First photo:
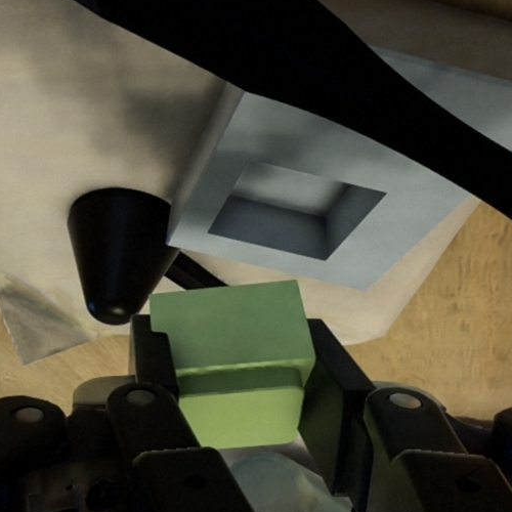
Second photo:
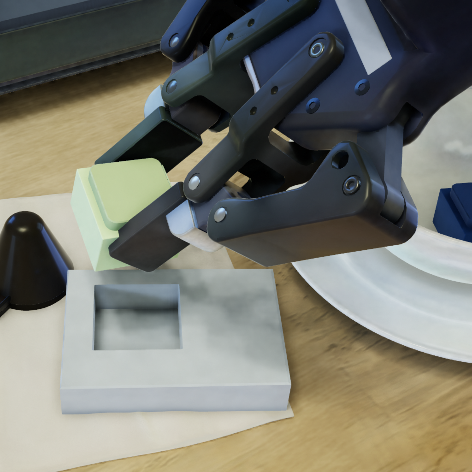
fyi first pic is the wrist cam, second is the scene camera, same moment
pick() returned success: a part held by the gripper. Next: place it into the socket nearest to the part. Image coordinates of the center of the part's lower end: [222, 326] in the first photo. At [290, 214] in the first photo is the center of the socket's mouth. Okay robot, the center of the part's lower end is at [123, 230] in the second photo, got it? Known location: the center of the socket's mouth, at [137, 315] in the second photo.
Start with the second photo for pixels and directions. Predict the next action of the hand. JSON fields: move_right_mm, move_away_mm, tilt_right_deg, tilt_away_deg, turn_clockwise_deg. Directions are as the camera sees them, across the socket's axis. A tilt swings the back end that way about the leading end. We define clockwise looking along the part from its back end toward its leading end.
{"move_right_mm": 5.1, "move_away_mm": -13.5, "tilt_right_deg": -10, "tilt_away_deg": 9, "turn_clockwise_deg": 18}

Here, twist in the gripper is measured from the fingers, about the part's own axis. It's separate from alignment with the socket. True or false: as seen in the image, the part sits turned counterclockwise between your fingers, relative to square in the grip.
True

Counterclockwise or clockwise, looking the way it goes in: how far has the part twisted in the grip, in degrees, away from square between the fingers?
counterclockwise, 9 degrees
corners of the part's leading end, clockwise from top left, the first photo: [148, 293], [297, 278], [288, 355], [159, 366]
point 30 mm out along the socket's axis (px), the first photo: [287, 322]
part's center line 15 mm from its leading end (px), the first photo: [231, 384]
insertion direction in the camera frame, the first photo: [0.17, -0.84, 0.52]
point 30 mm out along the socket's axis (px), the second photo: [137, 260]
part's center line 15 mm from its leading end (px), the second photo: [130, 204]
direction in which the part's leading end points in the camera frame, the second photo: [-0.25, 0.60, 0.76]
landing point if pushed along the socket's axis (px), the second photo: [124, 290]
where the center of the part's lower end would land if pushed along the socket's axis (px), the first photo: [232, 212]
